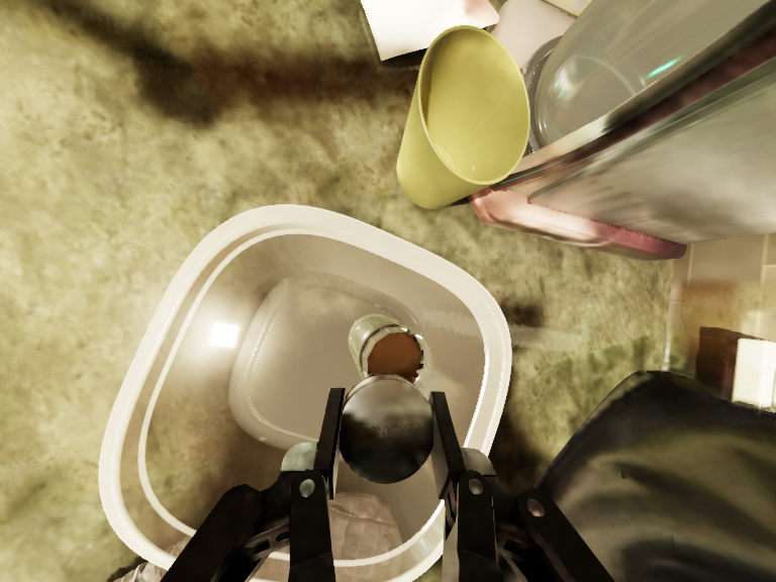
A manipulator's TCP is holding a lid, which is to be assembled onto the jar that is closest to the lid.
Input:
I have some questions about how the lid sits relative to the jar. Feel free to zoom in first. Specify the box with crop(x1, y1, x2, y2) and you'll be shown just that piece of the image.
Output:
crop(260, 270, 530, 540)
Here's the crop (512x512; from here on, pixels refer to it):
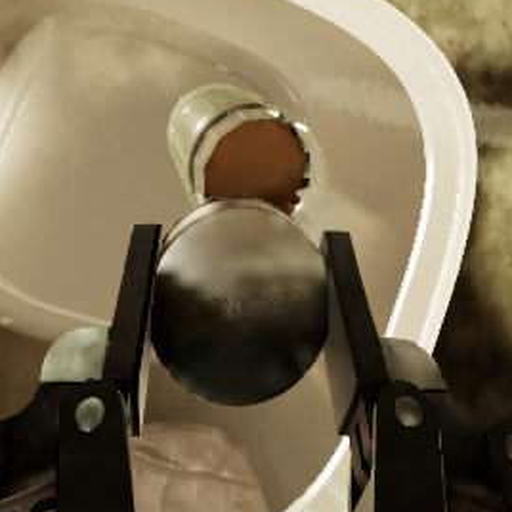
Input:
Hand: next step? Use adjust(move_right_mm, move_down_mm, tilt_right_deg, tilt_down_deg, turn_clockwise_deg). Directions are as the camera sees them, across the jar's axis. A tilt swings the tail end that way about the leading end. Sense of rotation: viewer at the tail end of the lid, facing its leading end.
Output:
adjust(9.8, -24.6, 8, 10, 0)
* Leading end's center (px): (236, 285)
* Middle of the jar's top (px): (265, 180)
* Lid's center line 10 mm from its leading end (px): (239, 297)
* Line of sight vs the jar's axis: 21°
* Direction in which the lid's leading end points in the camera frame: [-0.08, 0.17, 0.98]
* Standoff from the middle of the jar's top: 8 mm
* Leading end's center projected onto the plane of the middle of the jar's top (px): (230, 272)
